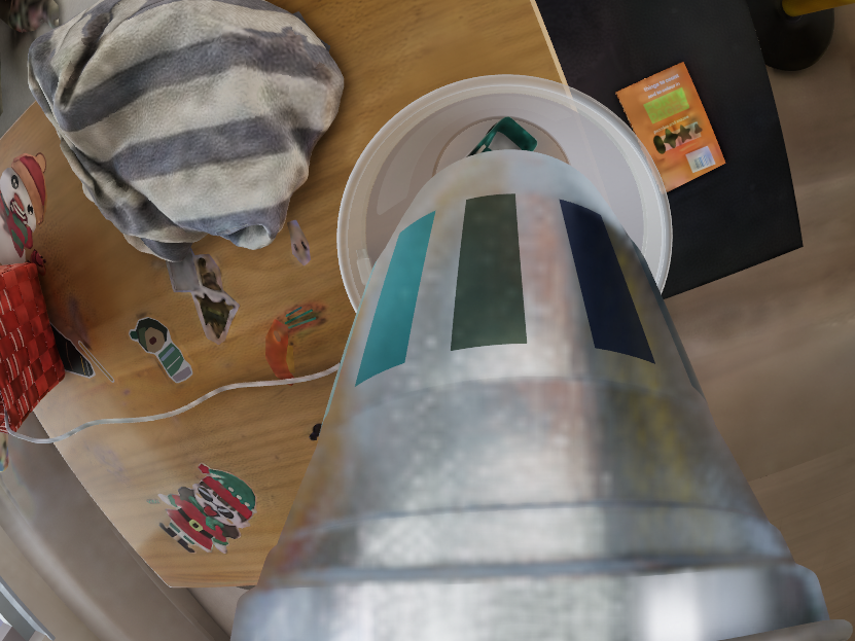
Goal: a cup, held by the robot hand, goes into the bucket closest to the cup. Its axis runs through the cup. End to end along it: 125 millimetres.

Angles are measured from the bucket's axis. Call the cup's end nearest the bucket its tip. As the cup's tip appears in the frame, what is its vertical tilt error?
Tip tilted up
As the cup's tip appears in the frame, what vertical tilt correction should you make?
Tip tilted down
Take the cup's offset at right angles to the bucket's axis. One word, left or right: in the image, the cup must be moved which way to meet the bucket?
left
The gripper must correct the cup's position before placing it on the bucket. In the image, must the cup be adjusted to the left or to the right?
To the left
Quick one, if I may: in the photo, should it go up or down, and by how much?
Down, 6.2 mm
